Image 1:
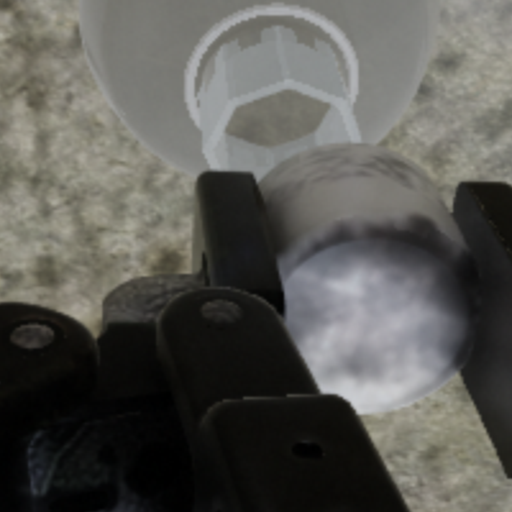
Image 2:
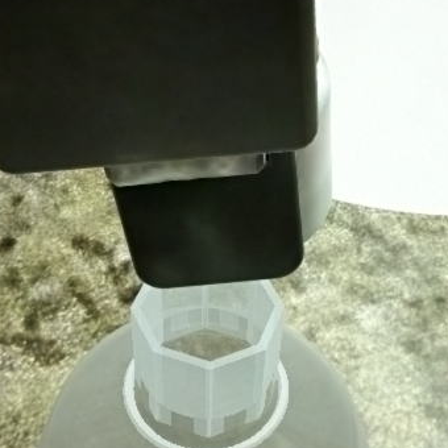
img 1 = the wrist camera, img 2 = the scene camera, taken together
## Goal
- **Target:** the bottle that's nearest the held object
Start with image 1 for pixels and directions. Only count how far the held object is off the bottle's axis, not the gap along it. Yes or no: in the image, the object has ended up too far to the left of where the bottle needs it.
No
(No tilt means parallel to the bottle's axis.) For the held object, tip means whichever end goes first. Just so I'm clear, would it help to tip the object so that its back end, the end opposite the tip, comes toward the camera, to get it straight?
No
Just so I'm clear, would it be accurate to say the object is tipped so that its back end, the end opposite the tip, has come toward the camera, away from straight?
Yes
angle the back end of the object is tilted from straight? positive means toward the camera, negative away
+5°
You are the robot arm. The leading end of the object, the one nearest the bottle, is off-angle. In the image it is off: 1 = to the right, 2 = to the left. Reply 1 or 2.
2
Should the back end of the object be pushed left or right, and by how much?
Left, 2°
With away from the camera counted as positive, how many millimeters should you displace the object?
-5 mm
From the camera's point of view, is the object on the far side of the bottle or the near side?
The far side
